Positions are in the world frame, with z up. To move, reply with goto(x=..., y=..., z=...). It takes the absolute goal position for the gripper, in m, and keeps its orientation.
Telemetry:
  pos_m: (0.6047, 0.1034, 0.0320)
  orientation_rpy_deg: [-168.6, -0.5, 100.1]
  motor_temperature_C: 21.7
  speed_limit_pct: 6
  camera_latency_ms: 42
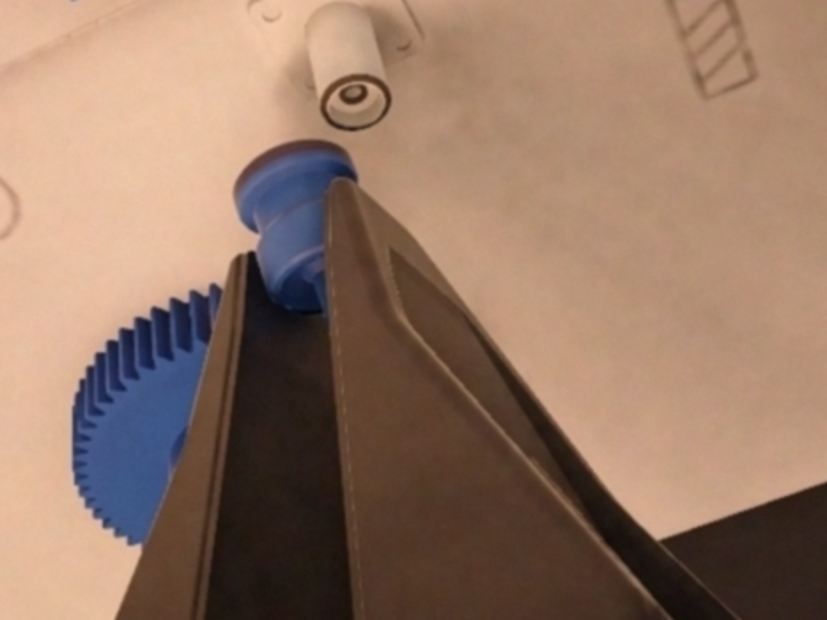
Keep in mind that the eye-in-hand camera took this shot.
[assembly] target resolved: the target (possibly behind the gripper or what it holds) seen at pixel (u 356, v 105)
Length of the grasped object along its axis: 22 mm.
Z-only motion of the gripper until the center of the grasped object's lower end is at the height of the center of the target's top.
goto(x=0.6047, y=0.1034, z=0.0277)
